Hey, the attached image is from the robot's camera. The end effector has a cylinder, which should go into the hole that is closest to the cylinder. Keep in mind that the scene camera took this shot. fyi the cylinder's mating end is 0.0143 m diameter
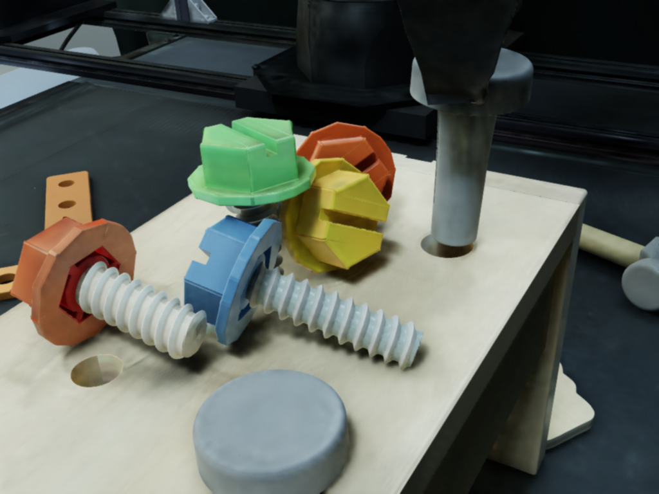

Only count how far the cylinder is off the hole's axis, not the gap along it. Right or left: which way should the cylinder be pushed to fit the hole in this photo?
It should be pushed to the left.
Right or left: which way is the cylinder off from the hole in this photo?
It's off to the right.
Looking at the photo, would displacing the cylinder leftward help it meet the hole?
Yes
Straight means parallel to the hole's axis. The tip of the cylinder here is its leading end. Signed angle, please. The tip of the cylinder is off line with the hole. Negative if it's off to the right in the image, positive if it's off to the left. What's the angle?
3°
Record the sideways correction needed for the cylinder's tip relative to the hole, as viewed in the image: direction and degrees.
Right, 3°
